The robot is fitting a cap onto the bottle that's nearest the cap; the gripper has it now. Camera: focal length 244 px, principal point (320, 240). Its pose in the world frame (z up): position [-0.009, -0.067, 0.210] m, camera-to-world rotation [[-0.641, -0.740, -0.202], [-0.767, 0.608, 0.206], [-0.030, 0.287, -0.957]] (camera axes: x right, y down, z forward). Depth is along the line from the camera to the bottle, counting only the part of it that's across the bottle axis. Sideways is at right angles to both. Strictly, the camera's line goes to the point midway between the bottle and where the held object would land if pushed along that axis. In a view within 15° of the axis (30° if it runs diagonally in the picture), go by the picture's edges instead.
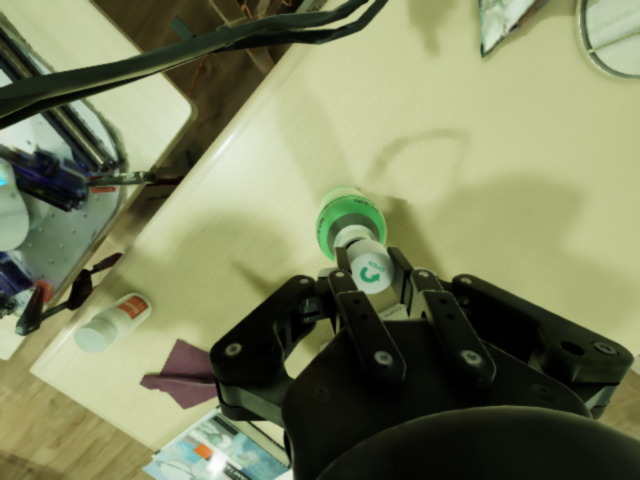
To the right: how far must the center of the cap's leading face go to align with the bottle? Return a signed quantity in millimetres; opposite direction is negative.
-3.1
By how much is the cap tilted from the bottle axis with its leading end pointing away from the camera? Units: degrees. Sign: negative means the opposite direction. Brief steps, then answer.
Leading end at (365, 259)
20 mm back along its center line: (370, 273)
If it were straight, that would be at (370, 271)
The difference has a component of 2.0 px further from the camera
At about 1.48 px/mm, that's 2.0 / 1.48 = 1.4 mm
Its back end leans asin(1.4 / 20) = 4° that way, so its leading end points nearer to the camera
=> -4
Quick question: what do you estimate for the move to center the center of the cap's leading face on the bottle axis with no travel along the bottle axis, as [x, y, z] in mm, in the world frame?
[5.9, 1.4, 0.0]
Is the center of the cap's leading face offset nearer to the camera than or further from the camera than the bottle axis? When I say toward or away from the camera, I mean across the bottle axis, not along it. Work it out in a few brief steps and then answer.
Leading end at (365, 259), bottle at (358, 254)
Gap along the axis ≈ 1.3 mm
Pushed straight on, it lands at (365, 259)
Its miss has a component of 7.0 px further from the camera
Scale that way ≈ 1.34 px/mm
Offset = 7.0 / 1.34 = 5.2 mm
=> Further
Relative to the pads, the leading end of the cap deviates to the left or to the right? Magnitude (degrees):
0°
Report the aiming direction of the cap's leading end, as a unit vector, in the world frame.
[0.06, -0.02, -1.00]
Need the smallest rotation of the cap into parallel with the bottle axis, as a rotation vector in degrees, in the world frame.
[1, 4, 0]
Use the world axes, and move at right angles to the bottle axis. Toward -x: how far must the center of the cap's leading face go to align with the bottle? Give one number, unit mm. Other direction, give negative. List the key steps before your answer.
Move to the right ≈ -3.1 mm, along [-0.31, -0.95, 0.00]
Move further from the camera ≈ -5.2 mm, along [-0.95, 0.31, 0.00]
x: -3.1 × -0.31 + -5.2 × -0.95 = 5.9 mm
=> -5.9
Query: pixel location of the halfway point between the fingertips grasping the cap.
(365, 259)
